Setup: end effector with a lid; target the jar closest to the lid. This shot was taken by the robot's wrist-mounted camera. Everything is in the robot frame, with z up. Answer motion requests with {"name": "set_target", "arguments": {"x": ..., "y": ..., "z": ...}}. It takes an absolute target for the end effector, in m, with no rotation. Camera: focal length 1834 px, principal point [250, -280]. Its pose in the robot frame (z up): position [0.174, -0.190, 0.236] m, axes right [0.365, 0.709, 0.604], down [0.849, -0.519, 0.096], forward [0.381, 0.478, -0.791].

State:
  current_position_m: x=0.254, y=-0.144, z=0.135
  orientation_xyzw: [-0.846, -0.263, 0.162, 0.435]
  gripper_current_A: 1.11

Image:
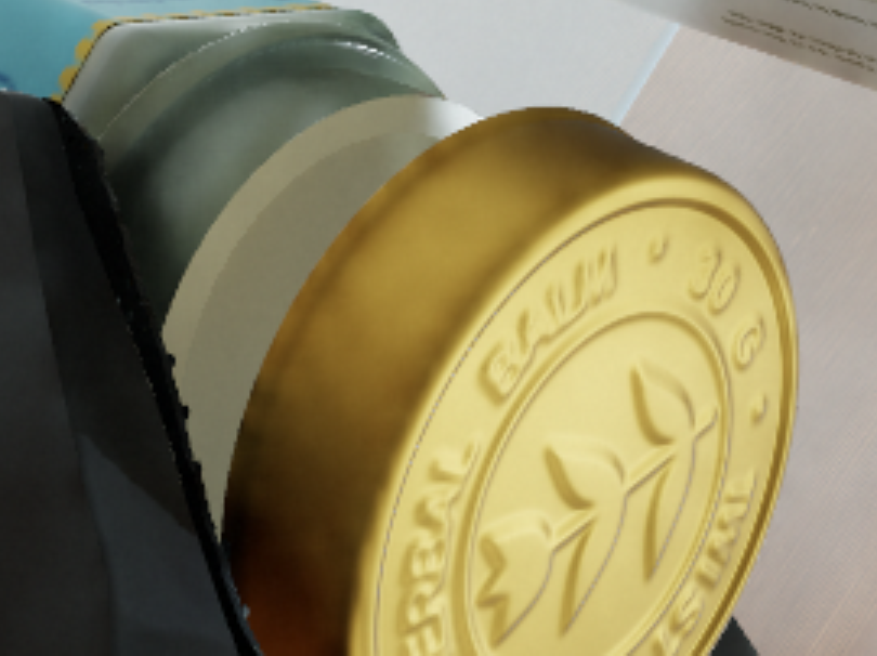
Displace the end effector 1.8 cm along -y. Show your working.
Now at x=0.254, y=-0.144, z=0.135
Move by x=0.000, y=-0.018, z=0.000
x: 0.254 + 0.000 = 0.254
y: -0.144 - 0.018 = -0.162
z: 0.135 + 0.000 = 0.135
Answer: {"name": "set_target", "arguments": {"x": 0.254, "y": -0.162, "z": 0.135}}
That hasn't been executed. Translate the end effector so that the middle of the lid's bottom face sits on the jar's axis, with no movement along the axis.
{"name": "set_target", "arguments": {"x": 0.254, "y": -0.144, "z": 0.135}}
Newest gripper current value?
1.11 A
